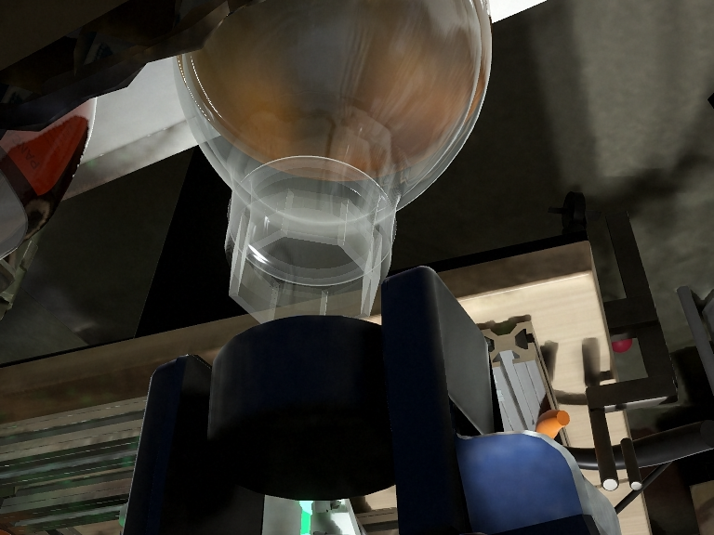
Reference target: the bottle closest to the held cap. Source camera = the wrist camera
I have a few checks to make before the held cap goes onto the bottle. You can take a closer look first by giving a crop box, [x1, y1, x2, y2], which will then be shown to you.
[170, 170, 510, 510]
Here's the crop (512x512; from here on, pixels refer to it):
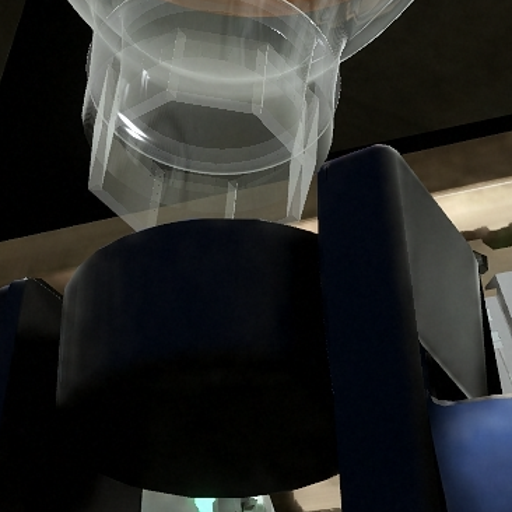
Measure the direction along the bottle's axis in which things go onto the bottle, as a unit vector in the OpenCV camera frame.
[0.04, -0.71, 0.70]
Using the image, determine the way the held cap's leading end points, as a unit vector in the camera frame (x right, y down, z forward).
[-0.03, -0.78, 0.62]
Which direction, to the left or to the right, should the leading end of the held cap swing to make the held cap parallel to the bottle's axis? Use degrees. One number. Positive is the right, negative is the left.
5
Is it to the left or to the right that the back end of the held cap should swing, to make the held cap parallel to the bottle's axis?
Left
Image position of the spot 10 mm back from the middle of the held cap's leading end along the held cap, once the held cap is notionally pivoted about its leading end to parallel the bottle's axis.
(215, 397)
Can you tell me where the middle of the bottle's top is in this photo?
(199, 176)
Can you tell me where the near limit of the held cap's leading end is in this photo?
(237, 215)
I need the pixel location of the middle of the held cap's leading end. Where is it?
(223, 307)
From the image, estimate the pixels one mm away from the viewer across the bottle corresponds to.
6.5
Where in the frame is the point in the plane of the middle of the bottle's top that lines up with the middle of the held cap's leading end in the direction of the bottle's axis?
(236, 174)
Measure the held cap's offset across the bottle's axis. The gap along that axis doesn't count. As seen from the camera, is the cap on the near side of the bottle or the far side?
near
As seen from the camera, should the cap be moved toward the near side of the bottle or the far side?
far
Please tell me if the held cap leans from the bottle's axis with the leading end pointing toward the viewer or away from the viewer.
Toward
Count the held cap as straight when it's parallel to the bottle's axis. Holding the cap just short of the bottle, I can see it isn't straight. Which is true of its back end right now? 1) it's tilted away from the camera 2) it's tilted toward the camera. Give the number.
1
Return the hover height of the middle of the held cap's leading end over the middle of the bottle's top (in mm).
17 mm
